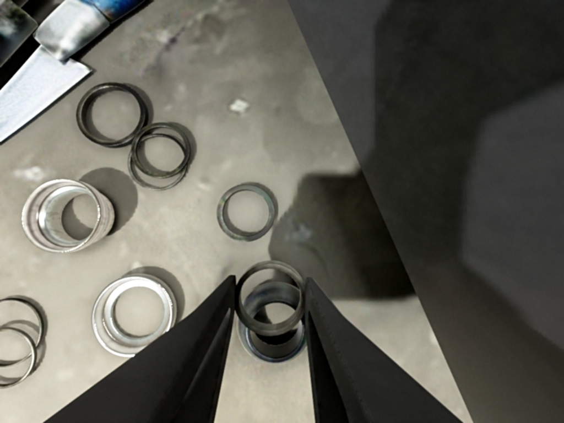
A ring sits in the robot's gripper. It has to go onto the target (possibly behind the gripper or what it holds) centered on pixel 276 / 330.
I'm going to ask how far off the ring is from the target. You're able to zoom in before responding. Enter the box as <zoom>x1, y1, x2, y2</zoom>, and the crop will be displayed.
<zoom>160, 160, 410, 410</zoom>
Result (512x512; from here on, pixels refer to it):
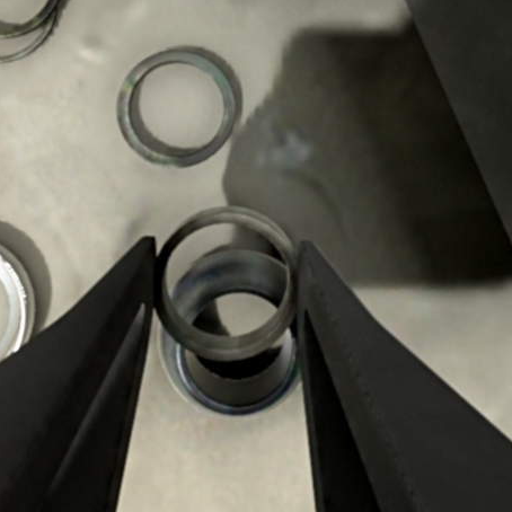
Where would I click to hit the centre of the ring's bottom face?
(227, 276)
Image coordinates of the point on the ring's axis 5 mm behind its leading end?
(226, 285)
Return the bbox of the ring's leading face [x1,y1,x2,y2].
[155, 206, 298, 346]
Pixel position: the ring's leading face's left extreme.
(155, 280)
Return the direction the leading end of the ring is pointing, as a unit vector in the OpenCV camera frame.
[-0.02, -0.03, 1.00]
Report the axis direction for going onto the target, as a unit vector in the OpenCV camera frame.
[-0.05, 0.08, 0.99]
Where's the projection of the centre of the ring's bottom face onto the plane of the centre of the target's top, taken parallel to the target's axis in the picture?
(226, 258)
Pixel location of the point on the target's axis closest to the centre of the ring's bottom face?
(241, 381)
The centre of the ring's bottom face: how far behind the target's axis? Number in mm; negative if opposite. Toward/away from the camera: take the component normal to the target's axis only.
-24.8
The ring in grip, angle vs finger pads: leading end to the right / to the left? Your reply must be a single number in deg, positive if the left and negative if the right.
0
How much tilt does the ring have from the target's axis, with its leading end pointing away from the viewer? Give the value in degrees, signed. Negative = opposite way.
-7
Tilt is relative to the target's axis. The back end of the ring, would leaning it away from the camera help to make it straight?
No
